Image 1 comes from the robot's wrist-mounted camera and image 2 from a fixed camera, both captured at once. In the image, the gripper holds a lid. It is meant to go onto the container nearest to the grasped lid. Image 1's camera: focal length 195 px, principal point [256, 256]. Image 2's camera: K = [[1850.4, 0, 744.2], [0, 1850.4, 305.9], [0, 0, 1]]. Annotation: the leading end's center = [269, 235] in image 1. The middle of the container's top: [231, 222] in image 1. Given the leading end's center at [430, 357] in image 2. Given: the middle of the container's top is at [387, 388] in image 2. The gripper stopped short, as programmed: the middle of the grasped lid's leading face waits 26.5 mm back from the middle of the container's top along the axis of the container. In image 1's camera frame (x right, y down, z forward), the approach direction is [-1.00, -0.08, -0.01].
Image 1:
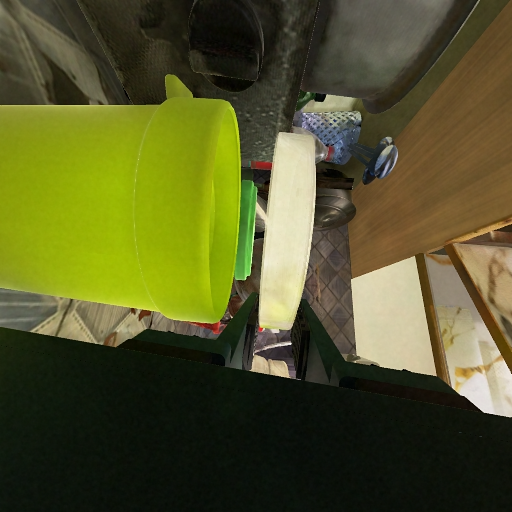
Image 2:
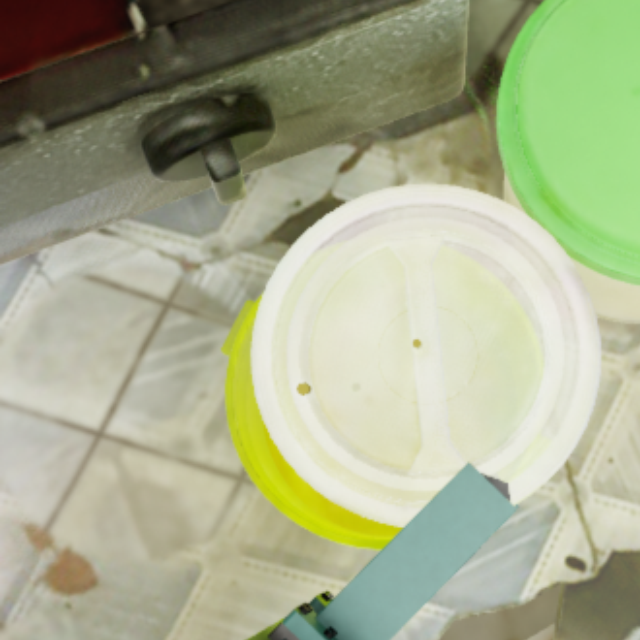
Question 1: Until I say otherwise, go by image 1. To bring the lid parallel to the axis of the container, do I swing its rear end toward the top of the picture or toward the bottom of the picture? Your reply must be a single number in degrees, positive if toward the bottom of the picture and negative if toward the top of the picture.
0

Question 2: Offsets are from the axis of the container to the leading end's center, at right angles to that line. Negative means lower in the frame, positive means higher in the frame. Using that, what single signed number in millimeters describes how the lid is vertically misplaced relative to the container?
-6 mm

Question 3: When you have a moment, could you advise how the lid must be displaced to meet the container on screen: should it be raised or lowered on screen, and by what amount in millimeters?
Raised, 6 mm

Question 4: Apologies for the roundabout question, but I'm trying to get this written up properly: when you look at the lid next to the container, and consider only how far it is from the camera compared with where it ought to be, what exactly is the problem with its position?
It's too far from the camera

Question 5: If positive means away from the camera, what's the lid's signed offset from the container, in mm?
+17 mm

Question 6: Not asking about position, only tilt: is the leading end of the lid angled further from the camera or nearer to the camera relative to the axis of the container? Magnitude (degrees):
6 degrees further

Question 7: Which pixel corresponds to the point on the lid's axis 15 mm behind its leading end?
[290, 237]

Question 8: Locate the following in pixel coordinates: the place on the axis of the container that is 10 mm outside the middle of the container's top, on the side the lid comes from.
[246, 223]

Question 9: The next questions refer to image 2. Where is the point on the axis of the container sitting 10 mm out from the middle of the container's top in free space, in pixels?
[387, 384]

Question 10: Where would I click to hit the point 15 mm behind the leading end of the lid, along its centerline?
[427, 354]

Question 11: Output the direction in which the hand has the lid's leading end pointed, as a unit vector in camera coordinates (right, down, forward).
[-0.10, 0.10, 0.99]

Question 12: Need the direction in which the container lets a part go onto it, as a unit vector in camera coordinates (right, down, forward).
[-0.16, 0.18, 0.97]

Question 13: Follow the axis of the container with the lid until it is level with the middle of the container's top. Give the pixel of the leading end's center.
[430, 367]

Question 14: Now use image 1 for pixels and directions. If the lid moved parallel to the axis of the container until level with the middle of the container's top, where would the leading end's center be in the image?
[233, 232]
